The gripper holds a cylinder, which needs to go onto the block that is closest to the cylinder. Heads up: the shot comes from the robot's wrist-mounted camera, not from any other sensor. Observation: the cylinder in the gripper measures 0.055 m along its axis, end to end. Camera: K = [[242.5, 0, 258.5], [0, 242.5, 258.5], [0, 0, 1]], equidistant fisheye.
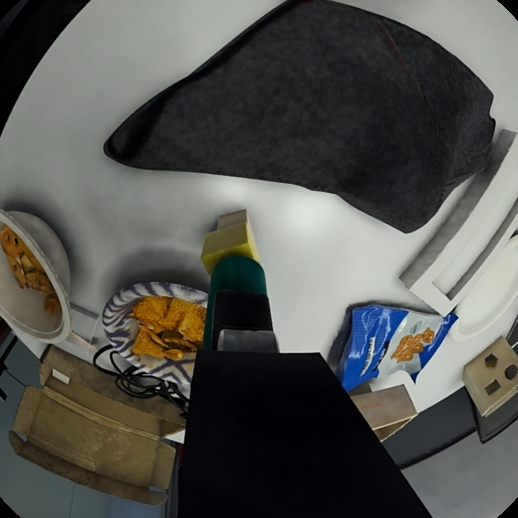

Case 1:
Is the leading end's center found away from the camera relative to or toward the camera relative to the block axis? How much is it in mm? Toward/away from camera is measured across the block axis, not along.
toward, 0.5 mm

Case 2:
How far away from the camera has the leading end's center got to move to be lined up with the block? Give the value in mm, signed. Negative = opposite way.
+0.5

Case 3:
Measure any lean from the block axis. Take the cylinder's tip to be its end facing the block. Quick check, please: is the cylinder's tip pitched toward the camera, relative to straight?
Yes

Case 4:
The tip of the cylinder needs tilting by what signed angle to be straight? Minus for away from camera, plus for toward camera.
-4°

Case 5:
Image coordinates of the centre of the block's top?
[232, 270]

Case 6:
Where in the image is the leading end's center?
[238, 277]

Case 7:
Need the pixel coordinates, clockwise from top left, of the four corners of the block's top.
[199, 257], [248, 242], [263, 283], [218, 294]

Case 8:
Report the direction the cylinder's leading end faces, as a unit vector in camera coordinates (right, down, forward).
[-0.08, -0.59, 0.81]

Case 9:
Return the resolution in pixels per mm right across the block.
1.7

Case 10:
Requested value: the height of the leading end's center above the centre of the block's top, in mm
7.0 mm

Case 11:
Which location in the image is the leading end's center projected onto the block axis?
[231, 277]

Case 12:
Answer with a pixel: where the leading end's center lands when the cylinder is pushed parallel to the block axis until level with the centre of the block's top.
[238, 270]

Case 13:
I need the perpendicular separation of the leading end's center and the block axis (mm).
3.6 mm
